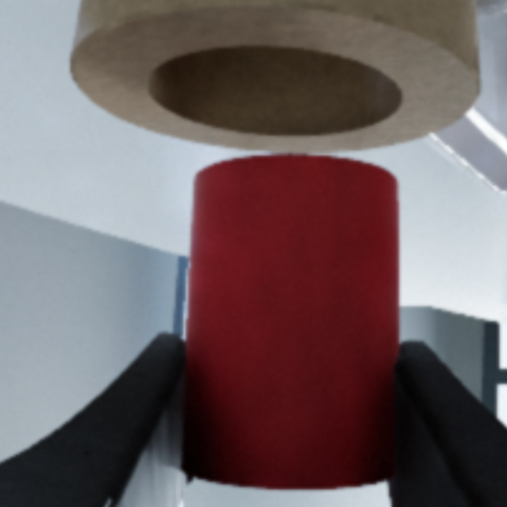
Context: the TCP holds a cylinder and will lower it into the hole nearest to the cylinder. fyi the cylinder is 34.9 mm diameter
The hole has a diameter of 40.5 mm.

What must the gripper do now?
Move the cylinder 4 mm to the left and 13 mm toward the viewer. Then slide it straight in.
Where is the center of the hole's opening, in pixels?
x=274, y=98
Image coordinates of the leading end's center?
x=295, y=182
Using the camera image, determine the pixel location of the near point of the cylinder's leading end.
x=299, y=152
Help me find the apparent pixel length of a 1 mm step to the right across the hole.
6.3
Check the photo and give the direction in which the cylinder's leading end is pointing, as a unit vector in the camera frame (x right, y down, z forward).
[0.03, -0.94, 0.33]
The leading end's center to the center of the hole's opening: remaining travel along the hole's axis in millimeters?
10 mm
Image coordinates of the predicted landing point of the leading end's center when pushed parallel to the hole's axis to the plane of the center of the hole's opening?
x=298, y=124
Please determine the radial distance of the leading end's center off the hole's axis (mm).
14
